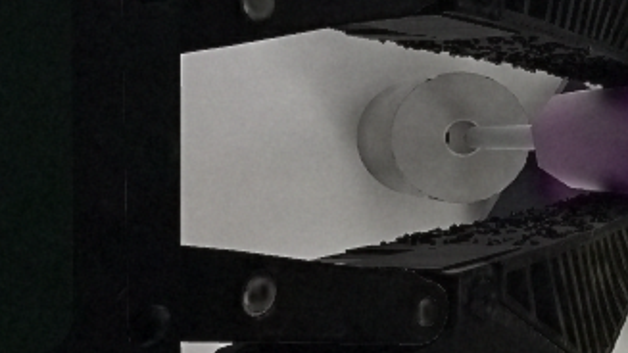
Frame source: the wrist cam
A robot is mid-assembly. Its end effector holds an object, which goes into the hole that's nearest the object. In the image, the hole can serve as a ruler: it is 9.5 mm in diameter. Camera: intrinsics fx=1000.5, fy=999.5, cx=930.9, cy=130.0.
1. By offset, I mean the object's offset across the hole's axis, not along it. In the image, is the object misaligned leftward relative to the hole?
No

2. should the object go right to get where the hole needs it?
no
